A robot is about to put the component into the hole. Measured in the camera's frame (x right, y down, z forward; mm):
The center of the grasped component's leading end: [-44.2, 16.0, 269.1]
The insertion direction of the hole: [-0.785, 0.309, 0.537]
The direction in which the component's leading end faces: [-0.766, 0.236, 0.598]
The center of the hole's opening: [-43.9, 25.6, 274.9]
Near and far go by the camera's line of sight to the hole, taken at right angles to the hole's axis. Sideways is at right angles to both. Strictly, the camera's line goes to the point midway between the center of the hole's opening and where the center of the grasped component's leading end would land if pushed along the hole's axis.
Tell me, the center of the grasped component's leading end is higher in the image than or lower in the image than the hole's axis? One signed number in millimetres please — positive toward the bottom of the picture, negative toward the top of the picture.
-8.9
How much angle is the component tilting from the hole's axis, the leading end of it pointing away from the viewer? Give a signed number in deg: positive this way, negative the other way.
4
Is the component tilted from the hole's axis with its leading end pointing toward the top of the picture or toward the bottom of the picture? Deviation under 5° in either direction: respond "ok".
ok
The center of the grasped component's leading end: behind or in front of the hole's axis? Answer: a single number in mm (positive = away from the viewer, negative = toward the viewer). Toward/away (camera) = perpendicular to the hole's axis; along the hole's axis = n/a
-3.3
